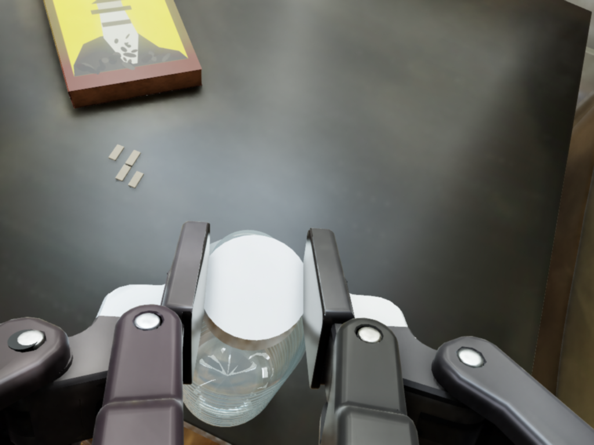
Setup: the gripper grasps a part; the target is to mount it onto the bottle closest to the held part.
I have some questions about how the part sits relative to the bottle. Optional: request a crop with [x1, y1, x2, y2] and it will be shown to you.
[40, 135, 350, 445]
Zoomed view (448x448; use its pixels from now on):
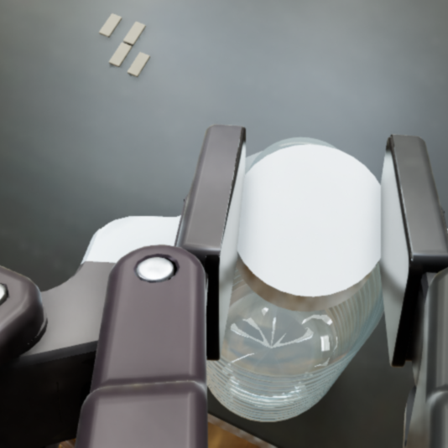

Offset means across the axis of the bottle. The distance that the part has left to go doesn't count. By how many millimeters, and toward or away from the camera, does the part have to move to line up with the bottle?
13.3 mm away from the camera.

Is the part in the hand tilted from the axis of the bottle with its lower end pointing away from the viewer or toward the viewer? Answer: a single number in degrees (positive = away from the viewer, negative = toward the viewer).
0.6

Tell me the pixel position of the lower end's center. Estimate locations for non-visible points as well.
[306, 237]

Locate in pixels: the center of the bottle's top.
[303, 188]

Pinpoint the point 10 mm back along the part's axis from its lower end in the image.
[310, 220]

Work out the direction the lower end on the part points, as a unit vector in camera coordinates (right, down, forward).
[-0.15, 0.45, 0.88]

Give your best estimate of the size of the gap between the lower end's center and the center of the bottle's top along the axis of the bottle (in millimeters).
7.8

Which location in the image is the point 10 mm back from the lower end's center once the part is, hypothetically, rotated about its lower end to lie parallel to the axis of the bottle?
[310, 219]

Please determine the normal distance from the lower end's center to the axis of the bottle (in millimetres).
13.6
